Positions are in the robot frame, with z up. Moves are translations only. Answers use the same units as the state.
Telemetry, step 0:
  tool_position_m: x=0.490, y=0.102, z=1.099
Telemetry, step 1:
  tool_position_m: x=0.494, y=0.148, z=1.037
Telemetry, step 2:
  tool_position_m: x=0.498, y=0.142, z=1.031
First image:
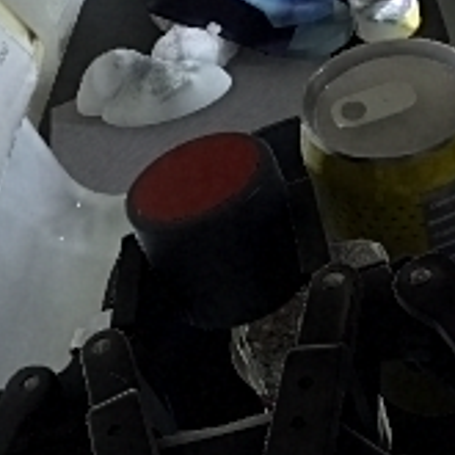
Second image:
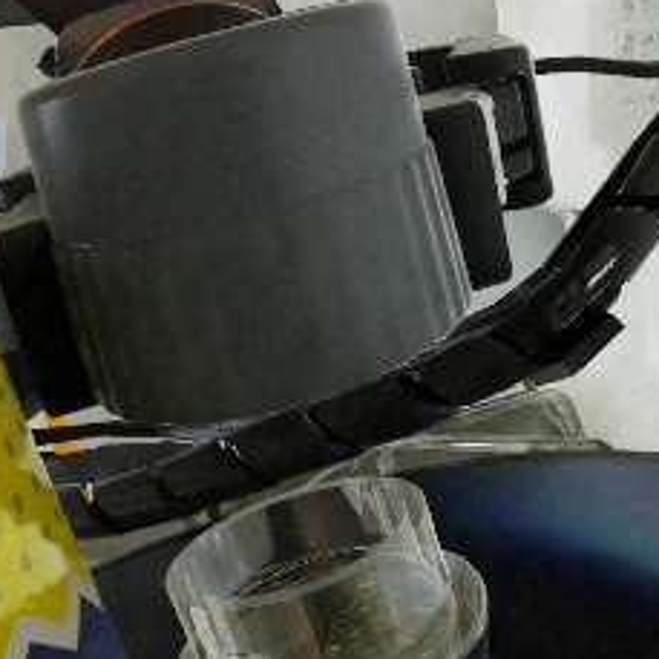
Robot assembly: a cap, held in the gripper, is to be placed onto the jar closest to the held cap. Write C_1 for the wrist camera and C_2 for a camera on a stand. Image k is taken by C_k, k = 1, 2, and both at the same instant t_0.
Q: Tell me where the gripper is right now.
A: x=0.498, y=0.142, z=1.031
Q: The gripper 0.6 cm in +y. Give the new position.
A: x=0.498, y=0.148, z=1.031
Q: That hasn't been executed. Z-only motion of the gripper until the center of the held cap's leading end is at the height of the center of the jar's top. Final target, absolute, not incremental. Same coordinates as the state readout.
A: x=0.498, y=0.142, z=1.007
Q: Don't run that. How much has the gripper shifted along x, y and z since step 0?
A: x=0.008, y=0.040, z=-0.068
